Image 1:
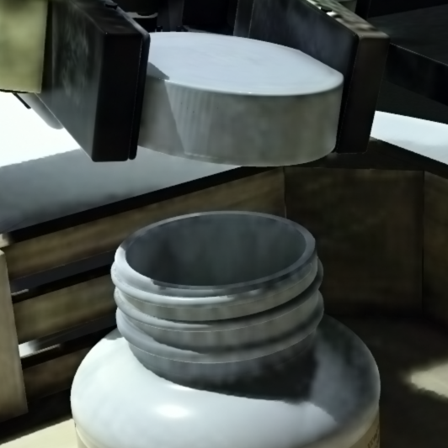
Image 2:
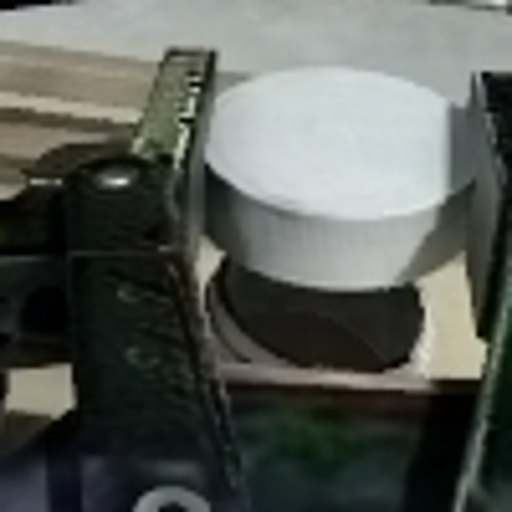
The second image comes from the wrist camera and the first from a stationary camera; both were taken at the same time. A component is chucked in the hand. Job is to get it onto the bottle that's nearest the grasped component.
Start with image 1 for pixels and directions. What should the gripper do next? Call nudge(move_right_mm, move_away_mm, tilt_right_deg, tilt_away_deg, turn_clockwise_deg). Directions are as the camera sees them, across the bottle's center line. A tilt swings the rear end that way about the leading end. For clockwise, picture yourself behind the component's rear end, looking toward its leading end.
nudge(-1.7, -5.2, -10, -2, 0)
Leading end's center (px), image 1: (218, 128)
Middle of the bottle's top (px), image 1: (216, 248)
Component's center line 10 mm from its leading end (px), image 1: (225, 70)
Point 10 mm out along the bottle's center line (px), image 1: (212, 193)
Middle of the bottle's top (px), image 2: (326, 294)
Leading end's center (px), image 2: (334, 204)
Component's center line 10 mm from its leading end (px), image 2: (339, 144)
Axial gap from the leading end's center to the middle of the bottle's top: 19.7 mm
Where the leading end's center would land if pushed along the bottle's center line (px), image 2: (302, 306)
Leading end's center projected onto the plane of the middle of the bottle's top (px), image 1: (225, 236)

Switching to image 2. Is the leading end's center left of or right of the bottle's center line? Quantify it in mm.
2.9 mm left

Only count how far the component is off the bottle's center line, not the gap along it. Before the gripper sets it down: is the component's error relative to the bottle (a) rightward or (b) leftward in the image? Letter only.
b

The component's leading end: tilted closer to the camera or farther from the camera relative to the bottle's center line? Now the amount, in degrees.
1° closer

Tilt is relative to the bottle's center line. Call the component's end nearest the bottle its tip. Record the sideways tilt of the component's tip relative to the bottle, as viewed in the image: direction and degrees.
Right, 10°

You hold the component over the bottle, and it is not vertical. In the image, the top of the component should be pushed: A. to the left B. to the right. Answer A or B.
B
